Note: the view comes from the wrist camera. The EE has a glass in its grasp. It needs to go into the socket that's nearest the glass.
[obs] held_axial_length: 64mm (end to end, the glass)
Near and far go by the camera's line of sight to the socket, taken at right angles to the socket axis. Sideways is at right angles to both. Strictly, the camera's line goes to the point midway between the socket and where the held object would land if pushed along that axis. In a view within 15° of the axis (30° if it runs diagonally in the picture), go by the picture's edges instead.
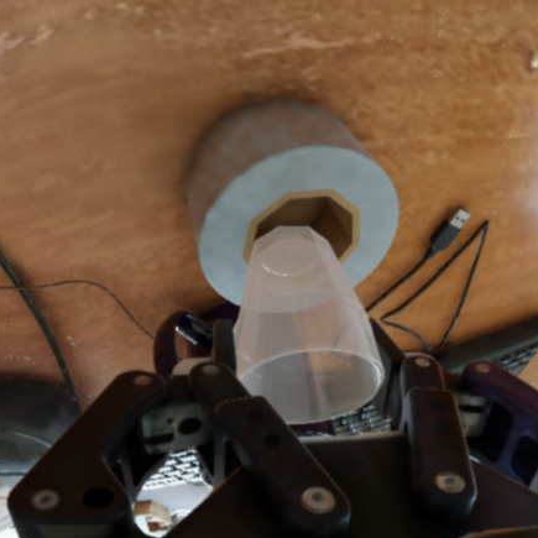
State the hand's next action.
Tilt the glass's back end 9.3° to the right, pivoting on its leading end. Move the glass 8 mm to the right and 4 mm away from the viewer. Then guide it straight in.
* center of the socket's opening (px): [304, 241]
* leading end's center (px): [289, 254]
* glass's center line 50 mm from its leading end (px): [304, 356]
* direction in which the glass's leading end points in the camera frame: [0.01, -0.74, 0.67]
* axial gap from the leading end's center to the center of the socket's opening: 9 mm
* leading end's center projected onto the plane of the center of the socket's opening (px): [284, 241]
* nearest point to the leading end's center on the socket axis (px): [310, 254]
